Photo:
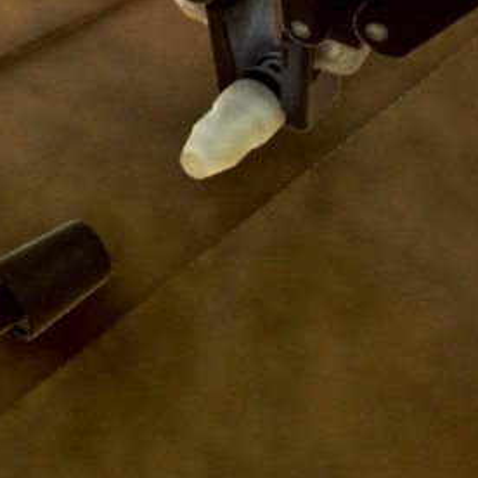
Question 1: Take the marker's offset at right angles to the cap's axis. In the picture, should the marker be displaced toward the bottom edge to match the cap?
Yes
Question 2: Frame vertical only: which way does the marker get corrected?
Toward the bottom
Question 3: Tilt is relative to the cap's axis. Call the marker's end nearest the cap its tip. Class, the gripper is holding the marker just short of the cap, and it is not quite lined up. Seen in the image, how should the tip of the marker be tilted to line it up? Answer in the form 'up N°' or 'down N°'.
up 9°
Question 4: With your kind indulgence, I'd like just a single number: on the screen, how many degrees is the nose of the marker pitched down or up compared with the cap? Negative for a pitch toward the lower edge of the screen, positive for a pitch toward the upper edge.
-9°
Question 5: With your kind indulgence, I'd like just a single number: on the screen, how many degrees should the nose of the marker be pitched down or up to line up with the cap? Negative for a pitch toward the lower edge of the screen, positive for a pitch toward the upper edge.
+9°
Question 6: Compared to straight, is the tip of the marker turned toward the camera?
Yes
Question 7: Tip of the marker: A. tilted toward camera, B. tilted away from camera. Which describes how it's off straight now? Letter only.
A
